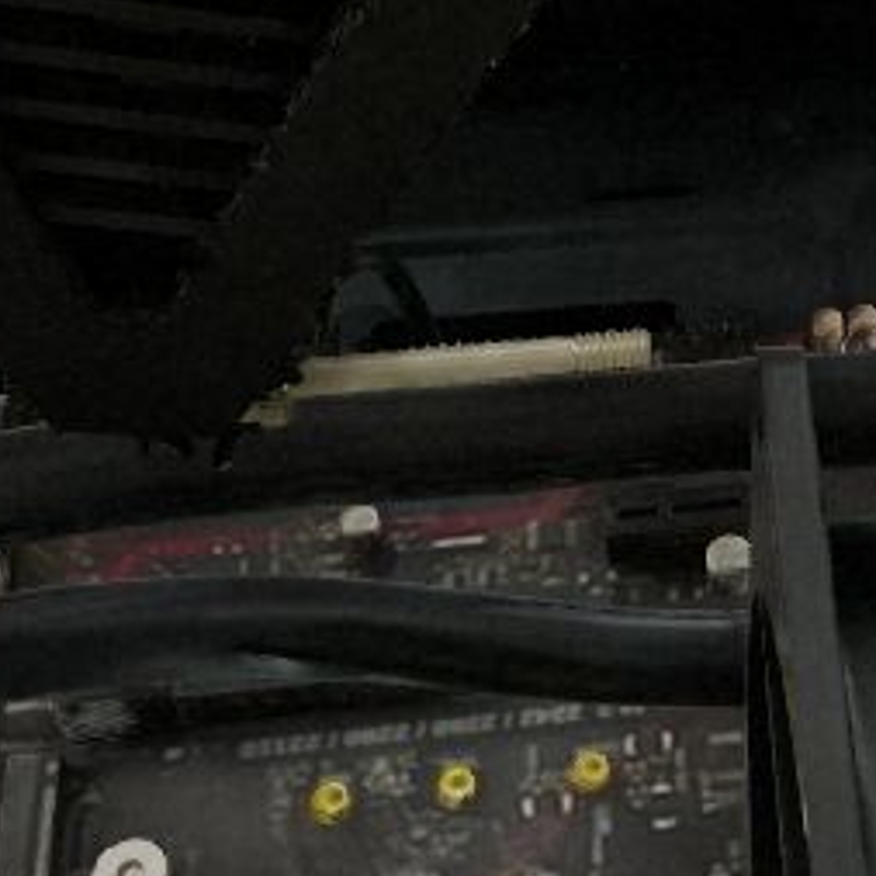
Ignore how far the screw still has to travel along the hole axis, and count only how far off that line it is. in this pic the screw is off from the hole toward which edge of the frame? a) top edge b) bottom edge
a
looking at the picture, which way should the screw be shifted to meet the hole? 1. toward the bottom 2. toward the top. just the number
1
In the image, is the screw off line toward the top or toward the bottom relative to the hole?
Toward the top
